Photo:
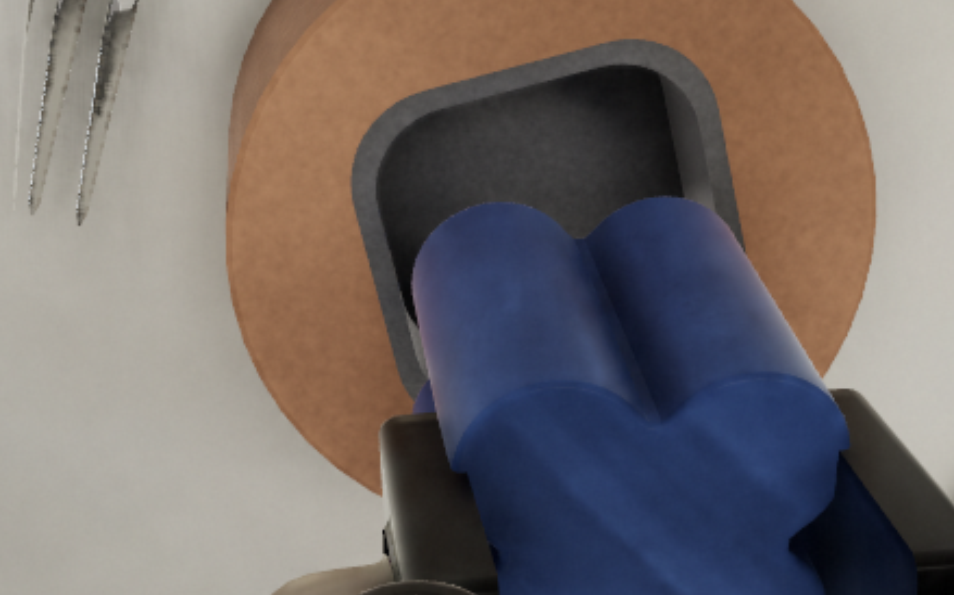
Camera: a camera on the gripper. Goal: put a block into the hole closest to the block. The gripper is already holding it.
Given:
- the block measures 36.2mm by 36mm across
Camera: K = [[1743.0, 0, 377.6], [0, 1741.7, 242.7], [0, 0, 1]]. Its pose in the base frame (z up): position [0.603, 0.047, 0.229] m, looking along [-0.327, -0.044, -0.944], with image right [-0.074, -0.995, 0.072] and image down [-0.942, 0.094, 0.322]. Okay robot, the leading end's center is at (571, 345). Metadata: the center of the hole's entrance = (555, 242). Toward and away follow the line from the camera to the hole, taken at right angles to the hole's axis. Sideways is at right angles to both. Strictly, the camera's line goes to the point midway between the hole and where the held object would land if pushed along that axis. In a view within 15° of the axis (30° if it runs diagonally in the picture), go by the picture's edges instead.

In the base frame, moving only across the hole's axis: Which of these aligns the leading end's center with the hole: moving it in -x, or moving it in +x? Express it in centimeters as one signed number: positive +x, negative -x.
0.85

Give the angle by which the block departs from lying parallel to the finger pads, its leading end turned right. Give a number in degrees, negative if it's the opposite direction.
0

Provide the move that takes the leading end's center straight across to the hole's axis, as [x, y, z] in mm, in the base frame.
[8.5, -0.3, 0.0]

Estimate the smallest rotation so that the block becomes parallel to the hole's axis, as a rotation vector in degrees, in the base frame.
[0, 6, 0]

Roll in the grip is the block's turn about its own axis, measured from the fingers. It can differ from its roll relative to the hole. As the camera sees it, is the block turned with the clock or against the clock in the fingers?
with

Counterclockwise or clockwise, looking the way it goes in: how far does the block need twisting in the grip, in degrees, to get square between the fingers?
counterclockwise, 2 degrees

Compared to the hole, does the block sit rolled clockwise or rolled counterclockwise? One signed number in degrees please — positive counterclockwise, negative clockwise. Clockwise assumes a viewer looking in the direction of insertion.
-14

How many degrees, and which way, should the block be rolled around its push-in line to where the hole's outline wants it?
14° counterclockwise.

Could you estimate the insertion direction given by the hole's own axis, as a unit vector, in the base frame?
[0.00, 0.00, -1.00]

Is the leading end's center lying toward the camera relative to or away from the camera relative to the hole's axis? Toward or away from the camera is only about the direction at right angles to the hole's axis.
away

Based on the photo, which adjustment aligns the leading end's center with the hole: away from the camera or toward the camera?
toward

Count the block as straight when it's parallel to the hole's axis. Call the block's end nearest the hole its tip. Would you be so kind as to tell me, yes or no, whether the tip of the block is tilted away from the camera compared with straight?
No
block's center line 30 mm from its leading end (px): (627, 496)
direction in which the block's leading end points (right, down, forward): [-0.08, -0.43, 0.90]
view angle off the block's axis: 31°
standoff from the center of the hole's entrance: 1.06 cm
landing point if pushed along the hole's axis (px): (555, 311)
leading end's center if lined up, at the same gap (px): (571, 273)
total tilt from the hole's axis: 6°
